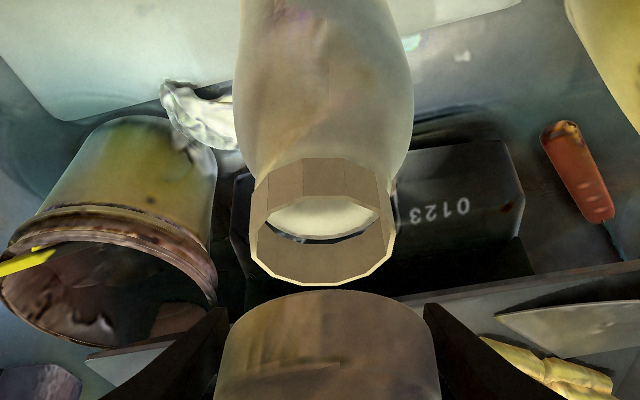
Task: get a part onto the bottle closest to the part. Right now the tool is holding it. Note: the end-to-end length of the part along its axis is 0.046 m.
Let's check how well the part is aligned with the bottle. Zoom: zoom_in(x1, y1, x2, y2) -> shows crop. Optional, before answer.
zoom_in(160, 40, 520, 400)
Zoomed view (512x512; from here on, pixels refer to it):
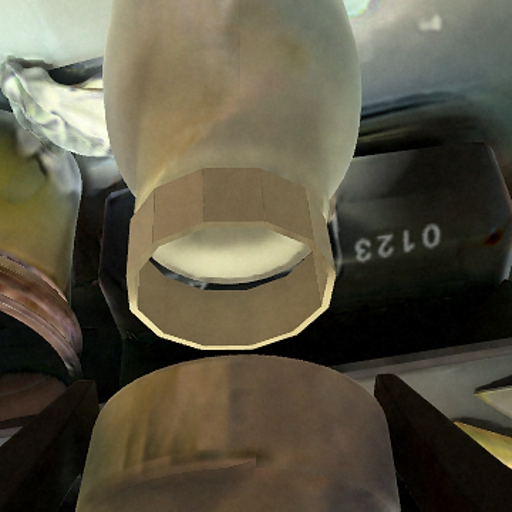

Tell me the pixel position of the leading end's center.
(239, 433)

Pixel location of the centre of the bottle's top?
(230, 292)

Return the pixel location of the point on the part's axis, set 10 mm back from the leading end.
(241, 495)

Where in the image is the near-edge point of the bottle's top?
(226, 220)

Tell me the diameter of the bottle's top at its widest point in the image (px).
209 px

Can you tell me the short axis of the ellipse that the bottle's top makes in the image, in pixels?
129 px

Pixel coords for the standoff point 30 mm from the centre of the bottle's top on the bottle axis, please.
(239, 443)

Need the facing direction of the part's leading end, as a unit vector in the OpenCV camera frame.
[-0.02, -0.66, 0.75]

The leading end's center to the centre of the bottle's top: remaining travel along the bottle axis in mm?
30.3 mm

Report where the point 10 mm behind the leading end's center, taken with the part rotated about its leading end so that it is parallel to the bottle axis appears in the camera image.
(243, 498)

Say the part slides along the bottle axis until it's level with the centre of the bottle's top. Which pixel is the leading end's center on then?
(230, 279)

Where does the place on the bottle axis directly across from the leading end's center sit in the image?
(239, 445)

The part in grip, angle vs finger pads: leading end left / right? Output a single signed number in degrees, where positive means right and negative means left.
-1

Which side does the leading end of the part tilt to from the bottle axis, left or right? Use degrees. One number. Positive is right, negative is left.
+1

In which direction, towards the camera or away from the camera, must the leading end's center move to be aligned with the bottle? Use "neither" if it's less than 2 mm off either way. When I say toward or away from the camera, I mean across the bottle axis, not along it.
Away

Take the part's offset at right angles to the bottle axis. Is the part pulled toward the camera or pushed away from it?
pulled

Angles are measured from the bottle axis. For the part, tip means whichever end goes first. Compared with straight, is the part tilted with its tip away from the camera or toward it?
It's tilted with its tip away from the camera.

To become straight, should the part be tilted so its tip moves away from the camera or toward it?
It should be tilted so its tip moves toward the camera.

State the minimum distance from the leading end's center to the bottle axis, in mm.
3.9 mm
